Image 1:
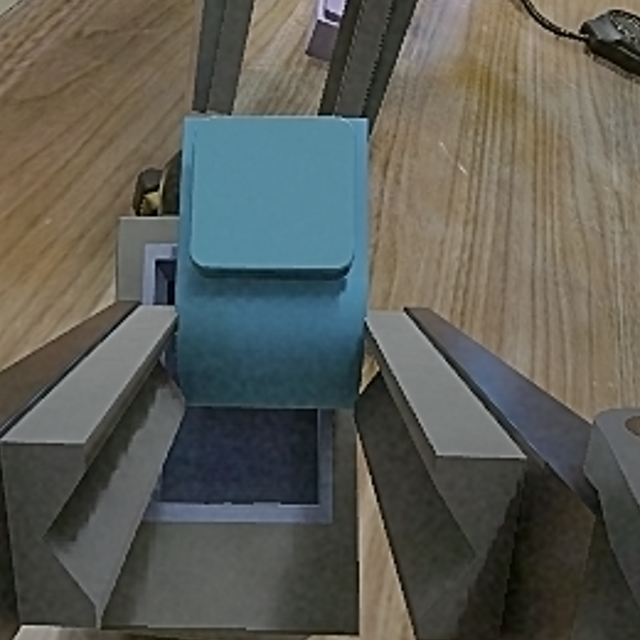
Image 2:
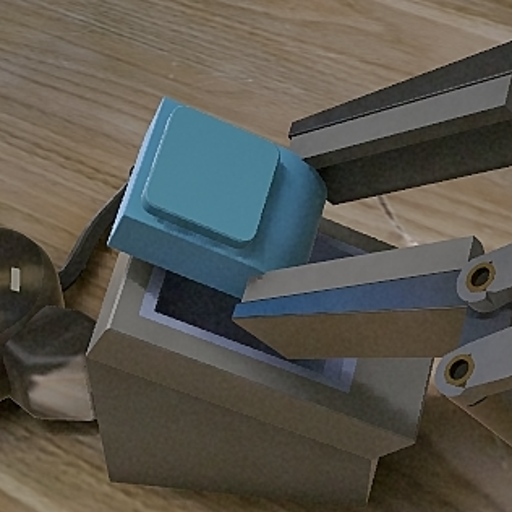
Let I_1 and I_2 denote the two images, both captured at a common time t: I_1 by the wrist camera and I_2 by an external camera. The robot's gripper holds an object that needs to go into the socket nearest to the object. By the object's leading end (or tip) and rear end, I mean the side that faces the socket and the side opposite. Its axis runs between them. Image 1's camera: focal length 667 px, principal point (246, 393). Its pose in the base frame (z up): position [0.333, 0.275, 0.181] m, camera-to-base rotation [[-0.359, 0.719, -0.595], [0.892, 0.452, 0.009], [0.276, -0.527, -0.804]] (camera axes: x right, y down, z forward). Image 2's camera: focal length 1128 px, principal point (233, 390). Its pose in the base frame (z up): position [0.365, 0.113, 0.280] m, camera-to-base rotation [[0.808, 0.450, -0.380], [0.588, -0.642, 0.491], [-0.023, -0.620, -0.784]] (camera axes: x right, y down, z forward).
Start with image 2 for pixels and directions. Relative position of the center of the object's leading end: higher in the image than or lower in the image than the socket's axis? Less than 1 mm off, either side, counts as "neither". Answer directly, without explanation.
Higher

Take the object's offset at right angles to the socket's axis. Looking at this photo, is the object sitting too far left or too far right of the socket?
It's sitting too far left.

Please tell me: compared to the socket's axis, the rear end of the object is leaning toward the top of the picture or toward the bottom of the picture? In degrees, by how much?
Up, 1°
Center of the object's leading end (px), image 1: (272, 286)
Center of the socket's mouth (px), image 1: (235, 377)
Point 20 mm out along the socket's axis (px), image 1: (225, 357)
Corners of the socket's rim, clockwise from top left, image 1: (155, 259), (319, 257), (321, 505), (146, 503)
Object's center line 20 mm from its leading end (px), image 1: (271, 246)
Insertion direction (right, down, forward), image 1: [0.06, 0.15, 0.99]
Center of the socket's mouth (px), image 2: (265, 285)
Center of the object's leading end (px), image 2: (217, 226)
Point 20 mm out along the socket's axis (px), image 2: (294, 259)
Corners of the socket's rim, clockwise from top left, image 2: (191, 189), (369, 261), (339, 380), (153, 311)
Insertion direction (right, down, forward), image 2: [-0.31, 0.22, 0.93]
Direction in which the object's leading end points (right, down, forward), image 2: [-0.29, 0.24, 0.92]
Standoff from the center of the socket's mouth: 0.57 cm
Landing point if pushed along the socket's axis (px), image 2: (211, 234)
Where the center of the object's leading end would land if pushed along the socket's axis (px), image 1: (273, 295)

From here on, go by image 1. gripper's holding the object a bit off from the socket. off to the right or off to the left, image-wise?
to the right

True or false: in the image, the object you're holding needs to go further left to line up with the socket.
True
